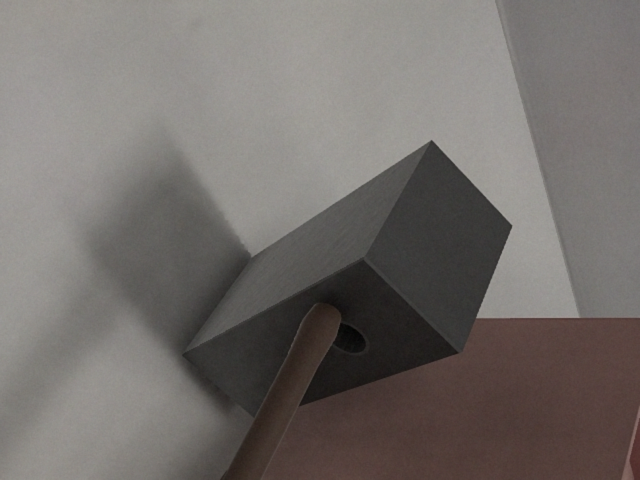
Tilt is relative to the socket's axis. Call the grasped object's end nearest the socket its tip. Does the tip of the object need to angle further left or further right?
Further right

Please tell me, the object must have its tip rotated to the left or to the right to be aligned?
To the right.

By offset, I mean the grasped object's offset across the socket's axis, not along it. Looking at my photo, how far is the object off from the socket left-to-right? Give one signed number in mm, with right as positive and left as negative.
-6.5 mm

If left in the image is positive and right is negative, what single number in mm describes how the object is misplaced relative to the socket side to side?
+6.5 mm

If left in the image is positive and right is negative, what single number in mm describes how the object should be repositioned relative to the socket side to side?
-6.5 mm

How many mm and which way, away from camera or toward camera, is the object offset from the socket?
7.2 mm toward the camera.

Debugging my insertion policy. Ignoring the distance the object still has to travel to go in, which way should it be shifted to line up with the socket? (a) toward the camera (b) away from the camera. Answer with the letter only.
b
